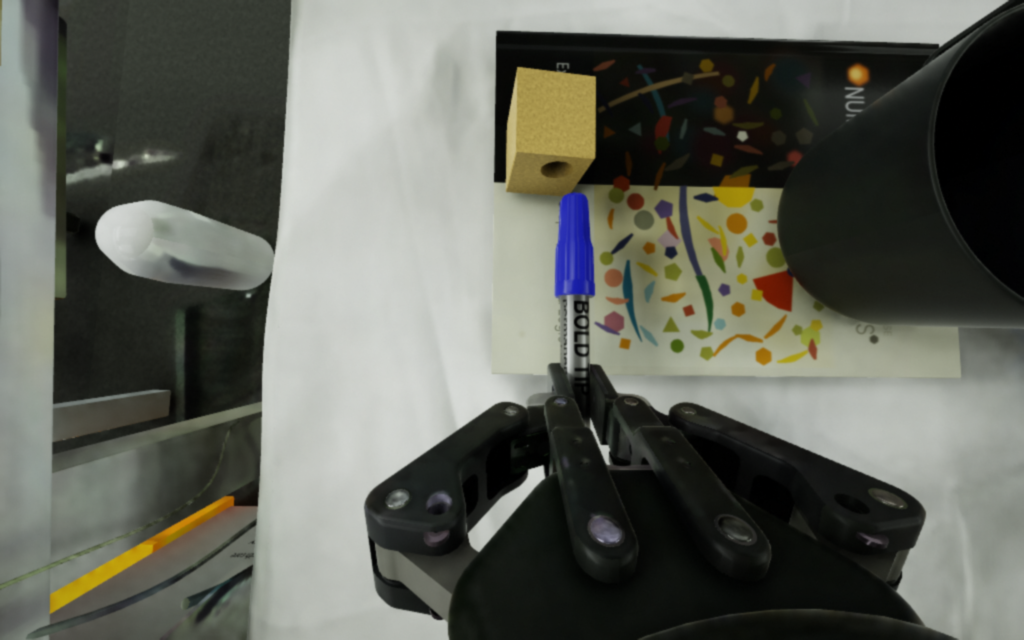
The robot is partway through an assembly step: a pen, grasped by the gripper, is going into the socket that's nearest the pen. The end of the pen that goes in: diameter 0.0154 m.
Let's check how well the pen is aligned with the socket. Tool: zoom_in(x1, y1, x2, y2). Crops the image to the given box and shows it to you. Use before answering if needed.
zoom_in(470, 130, 670, 330)
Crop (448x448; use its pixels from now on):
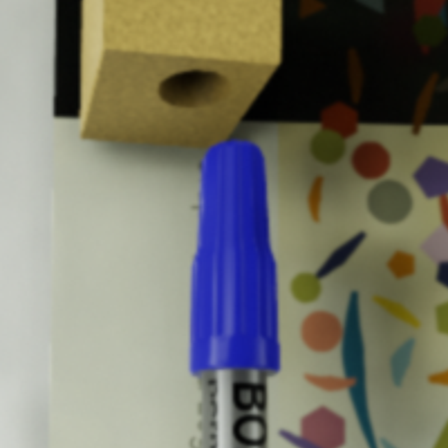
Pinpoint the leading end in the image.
(233, 152)
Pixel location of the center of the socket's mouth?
(194, 89)
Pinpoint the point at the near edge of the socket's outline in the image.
(193, 70)
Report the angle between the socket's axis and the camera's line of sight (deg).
63 degrees
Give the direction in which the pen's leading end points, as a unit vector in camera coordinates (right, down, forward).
[0.01, -1.00, 0.09]
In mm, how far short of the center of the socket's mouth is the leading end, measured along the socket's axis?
15.1 mm
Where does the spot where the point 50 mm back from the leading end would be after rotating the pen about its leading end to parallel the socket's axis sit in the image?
(231, 374)
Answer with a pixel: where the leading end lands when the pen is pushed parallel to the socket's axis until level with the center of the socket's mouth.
(233, 86)
